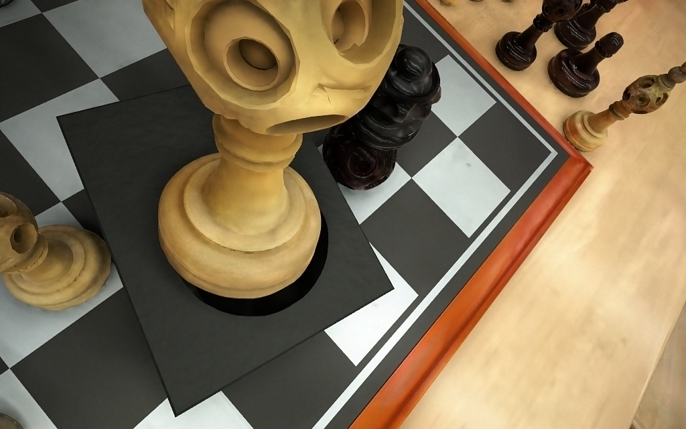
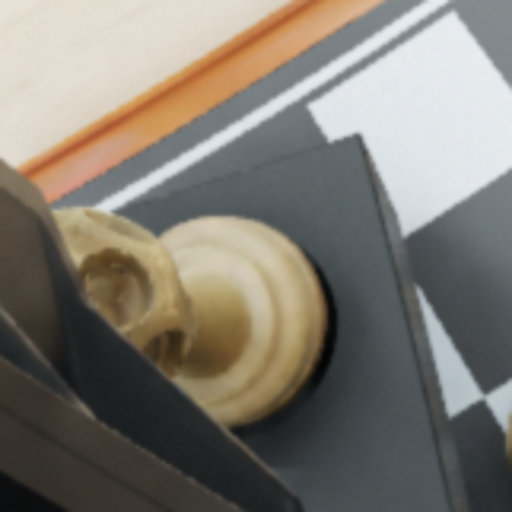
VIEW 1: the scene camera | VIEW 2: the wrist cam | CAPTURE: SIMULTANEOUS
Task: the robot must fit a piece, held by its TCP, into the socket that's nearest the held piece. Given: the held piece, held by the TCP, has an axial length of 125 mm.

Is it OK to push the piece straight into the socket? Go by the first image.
No. Tilt the piece's back end 5.8° left and 15.7° towards the camera, pivoting on its leading end. Move the piece 3 mm right. Then slide it straight in.
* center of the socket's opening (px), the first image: (255, 236)
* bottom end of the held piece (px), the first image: (244, 228)
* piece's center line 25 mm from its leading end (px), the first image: (257, 159)
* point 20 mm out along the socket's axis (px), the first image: (257, 212)
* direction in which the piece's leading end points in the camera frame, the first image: [-0.32, 0.56, 0.76]
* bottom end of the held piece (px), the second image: (228, 323)
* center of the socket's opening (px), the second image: (223, 332)
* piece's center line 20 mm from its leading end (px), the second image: (177, 322)
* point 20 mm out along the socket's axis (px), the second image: (192, 301)
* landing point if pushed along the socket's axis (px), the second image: (238, 334)
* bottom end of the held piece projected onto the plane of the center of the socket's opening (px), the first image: (244, 236)
